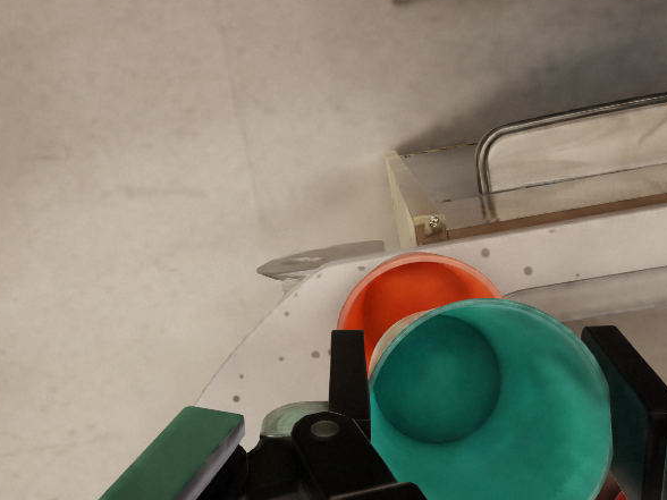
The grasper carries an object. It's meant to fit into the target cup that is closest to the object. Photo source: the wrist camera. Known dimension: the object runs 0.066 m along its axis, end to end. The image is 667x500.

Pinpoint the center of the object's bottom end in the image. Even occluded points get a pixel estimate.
(435, 377)
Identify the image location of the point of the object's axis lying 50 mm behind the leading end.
(471, 410)
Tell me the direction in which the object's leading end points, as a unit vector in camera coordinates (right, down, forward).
[-0.02, 0.05, 1.00]
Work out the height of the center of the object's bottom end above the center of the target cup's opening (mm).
41.0 mm
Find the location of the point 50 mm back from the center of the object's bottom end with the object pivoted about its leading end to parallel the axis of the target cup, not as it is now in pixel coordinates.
(455, 458)
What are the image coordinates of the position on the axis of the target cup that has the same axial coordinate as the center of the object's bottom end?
(436, 387)
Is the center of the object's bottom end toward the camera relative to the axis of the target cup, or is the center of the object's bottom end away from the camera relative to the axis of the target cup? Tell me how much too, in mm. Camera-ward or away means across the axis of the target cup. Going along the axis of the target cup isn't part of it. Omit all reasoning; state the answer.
Toward, 2.7 mm
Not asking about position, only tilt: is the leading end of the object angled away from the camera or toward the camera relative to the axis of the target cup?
Away
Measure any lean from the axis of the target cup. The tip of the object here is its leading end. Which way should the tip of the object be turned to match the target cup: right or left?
Right
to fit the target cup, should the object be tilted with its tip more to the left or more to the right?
right
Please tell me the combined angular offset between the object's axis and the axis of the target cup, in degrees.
12°
